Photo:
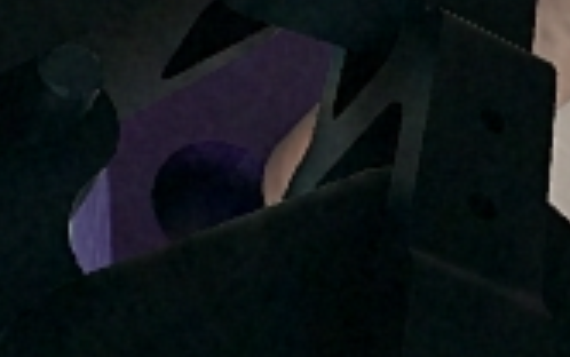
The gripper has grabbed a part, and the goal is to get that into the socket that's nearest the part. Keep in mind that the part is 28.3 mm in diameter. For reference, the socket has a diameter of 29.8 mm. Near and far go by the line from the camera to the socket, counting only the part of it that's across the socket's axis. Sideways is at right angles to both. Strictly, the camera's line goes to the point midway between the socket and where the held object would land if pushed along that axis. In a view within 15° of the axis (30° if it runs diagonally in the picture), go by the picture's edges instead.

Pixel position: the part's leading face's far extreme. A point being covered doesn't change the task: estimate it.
(360,145)
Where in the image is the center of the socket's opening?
(222,203)
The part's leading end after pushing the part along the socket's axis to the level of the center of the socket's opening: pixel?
(311,209)
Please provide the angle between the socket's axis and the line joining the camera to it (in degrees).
33°
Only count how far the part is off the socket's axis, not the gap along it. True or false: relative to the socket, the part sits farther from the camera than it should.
True
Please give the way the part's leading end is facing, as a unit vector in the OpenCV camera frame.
[-0.43, 0.39, 0.81]
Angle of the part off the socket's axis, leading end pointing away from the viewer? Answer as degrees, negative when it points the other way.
9
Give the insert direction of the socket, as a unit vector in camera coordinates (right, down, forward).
[-0.45, 0.54, 0.71]
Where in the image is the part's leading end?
(325,192)
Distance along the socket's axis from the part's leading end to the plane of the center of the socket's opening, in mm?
7.9 mm
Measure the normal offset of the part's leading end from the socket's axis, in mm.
19.9 mm
